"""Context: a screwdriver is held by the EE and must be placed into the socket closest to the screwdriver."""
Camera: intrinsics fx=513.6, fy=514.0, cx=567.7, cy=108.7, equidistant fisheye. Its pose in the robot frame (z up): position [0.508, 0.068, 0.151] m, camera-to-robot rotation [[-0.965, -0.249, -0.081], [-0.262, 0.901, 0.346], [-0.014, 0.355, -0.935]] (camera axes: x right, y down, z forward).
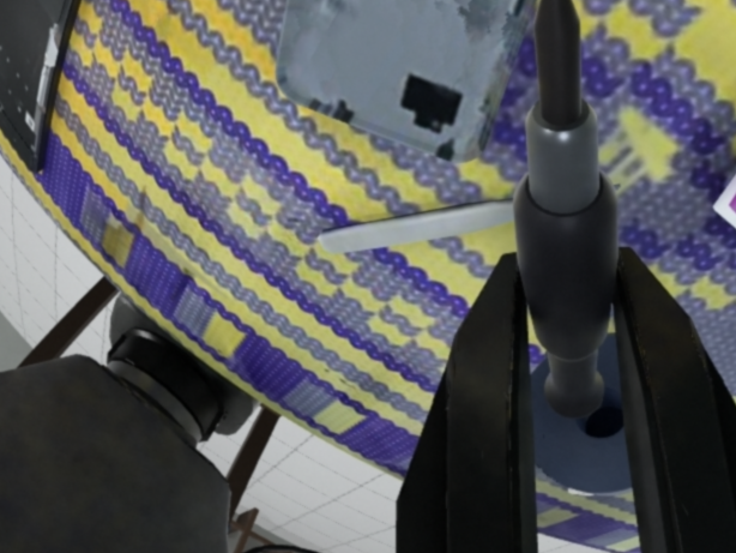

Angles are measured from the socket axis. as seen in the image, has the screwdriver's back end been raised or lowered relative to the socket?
it's been raised.
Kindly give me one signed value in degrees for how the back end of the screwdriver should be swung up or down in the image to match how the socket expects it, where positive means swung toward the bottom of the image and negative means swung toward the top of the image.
+2°
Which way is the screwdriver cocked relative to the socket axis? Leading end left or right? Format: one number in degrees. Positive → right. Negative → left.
-6
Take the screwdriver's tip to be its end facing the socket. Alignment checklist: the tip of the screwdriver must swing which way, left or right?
right
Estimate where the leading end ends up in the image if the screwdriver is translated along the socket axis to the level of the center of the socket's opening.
(583, 406)
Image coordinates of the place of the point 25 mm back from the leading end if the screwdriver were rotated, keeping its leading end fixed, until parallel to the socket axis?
(560, 367)
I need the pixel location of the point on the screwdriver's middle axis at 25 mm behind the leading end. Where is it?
(573, 364)
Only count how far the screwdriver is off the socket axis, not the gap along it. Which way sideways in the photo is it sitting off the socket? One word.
left
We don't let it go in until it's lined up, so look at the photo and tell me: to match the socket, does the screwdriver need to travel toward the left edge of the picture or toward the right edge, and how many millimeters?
Toward the right edge, 5.3 mm
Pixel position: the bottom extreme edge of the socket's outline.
(601, 438)
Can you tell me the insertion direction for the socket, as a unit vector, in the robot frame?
[-0.36, 0.83, -0.42]
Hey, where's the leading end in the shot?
(574, 391)
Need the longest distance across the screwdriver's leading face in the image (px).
59
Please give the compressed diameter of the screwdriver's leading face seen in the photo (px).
54
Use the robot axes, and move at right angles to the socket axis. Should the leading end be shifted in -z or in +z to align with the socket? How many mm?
2.1 mm +z
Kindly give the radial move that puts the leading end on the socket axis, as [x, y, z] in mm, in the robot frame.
[-5.1, -1.2, 2.1]
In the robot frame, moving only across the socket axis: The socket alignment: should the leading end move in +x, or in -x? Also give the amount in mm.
5.1 mm -x
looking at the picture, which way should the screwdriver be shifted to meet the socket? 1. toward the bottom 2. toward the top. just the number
1
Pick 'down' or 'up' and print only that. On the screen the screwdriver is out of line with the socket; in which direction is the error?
up
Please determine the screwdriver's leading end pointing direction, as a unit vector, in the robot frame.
[-0.26, 0.88, -0.39]
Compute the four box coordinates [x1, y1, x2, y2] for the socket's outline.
[573, 386, 628, 438]
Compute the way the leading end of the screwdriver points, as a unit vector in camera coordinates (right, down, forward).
[0.02, 0.72, 0.69]
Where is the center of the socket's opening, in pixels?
(601, 412)
